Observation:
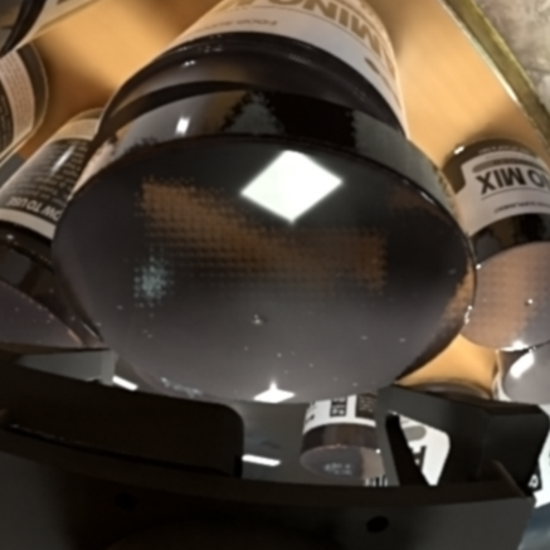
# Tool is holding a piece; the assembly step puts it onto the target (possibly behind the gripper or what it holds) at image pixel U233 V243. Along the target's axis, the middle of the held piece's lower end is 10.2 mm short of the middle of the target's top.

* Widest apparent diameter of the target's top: 340 px
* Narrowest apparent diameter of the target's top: 256 px
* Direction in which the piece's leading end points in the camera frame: [0.07, -0.69, 0.72]
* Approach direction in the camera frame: [0.17, -0.61, 0.77]
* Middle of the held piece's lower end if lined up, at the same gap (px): (225, 264)
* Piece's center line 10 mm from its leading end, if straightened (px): (258, 291)
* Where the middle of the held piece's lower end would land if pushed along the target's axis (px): (270, 246)

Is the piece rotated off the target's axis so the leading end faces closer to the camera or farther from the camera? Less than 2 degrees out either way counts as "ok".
Closer

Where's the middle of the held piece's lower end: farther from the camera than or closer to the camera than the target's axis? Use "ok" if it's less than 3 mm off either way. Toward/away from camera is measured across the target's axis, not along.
Closer

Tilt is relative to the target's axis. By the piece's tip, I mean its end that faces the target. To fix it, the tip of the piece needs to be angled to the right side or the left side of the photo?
It needs to be angled to the right side.

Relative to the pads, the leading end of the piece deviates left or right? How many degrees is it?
1 degree right
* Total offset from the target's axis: 12.4 mm
